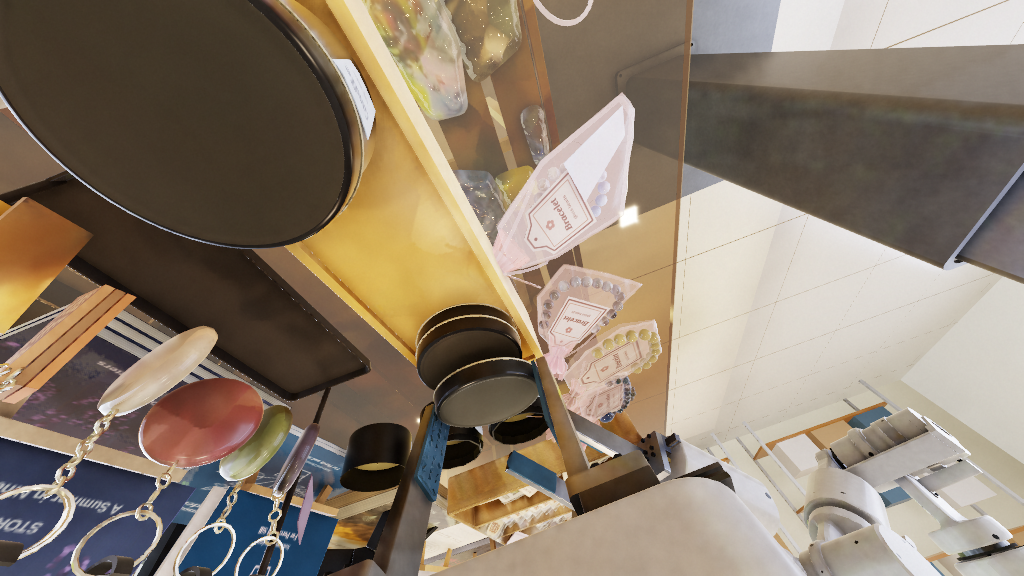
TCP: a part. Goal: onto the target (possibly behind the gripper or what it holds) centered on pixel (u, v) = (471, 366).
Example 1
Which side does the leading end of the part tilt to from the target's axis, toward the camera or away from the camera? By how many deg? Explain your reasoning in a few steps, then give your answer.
If it were straight, the part would be seen about 56° from end-on
It's seen about 63° from end-on
Its back end leans 63 - 56 = 7° away from the camera, so its leading end points toward the camera
So: 7° toward
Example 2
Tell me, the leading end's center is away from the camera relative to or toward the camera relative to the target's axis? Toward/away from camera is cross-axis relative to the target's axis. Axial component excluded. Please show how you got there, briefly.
Leading end at (487, 388), target at (471, 366)
Gap along the axis ≈ 7.0 mm
Pushed straight on, it lands at (486, 379)
Its miss has a component of 15.1 px away from the camera
Scale that way ≈ 0.98 px/mm
Offset = 15.1 / 0.98 = 15.4 mm
So: Away
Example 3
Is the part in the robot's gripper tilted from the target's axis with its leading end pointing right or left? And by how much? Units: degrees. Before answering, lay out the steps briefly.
Leading end at (487, 388)
10 mm back along its center line: (490, 403)
If it were straight, that would be at (489, 402)
The difference has a component of 0.9 px right
At about 1.65 px/mm, that's 0.9 / 1.65 = 0.5 mm
Its back end leans asin(0.5 / 10) = 3° that way, so its leading end points left
So: 3° left
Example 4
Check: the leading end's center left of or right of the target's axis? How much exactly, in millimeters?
7.8 mm right
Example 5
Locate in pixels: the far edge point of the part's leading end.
(489, 410)
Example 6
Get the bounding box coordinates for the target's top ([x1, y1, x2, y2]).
[416, 328, 522, 397]
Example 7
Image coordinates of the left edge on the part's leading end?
(433, 401)
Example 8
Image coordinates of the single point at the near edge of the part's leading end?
(484, 359)
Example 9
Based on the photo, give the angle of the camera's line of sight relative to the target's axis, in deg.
52
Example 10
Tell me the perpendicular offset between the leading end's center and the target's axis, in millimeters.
17.4
